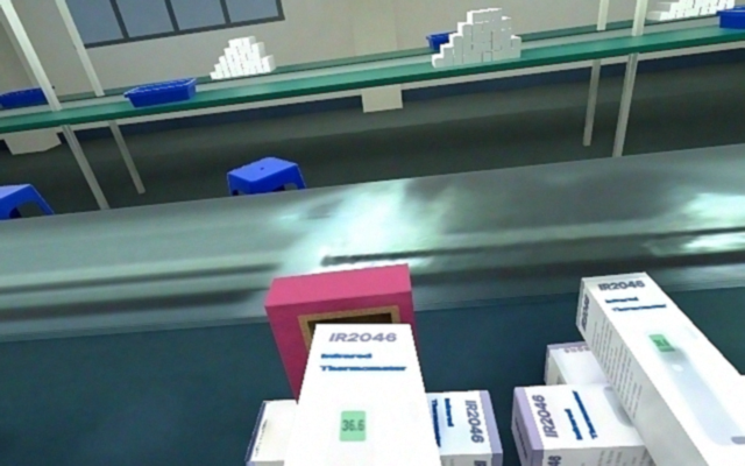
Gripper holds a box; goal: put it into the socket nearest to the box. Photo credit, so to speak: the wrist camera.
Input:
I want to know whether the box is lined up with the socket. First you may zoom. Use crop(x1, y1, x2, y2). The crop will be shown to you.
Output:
crop(270, 196, 540, 466)
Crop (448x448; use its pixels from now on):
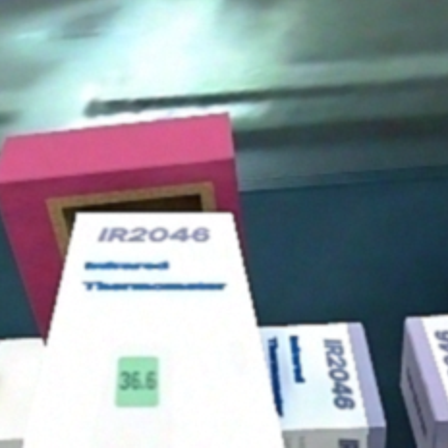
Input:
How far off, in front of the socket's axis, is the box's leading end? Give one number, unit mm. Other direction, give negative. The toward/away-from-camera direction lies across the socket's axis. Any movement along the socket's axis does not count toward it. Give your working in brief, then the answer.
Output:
Leading end at (154, 279), socket at (141, 252)
Gap along the axis ≈ 25.4 mm
Pushed straight in, it lands at (156, 223)
Its miss has a component of 29.5 px toward the viewer
Scale that way ≈ 2.13 px/mm
Offset = 29.5 / 2.13 = 13.8 mm
Answer: 13.8
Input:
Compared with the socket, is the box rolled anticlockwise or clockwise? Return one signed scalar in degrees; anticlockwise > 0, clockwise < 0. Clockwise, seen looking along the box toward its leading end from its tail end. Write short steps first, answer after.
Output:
Across its leading end, its midline runs from (79, 279) to (228, 279)
Matched to the socket, that would run from (80, 289) to (228, 269)
So it's rolled about 8° clockwise
Answer: -8
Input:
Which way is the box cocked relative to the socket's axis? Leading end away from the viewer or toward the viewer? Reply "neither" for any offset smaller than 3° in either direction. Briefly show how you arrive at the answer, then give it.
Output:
Leading end at (154, 279)
50 mm back along its center line: (153, 394)
If it were straight, that would be at (149, 430)
The difference has a component of 30.5 px toward the viewer
At about 2.52 px/mm, that's 30.5 / 2.52 = 12.1 mm
Its tail end leans asin(12.1 / 50) = 14° that way, so its leading end points away from the viewer
Answer: away
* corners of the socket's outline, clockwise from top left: (61, 207), (200, 193), (215, 293), (88, 305)
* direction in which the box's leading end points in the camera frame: [-0.02, -0.26, 0.96]
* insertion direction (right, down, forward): [0.00, -0.49, 0.87]
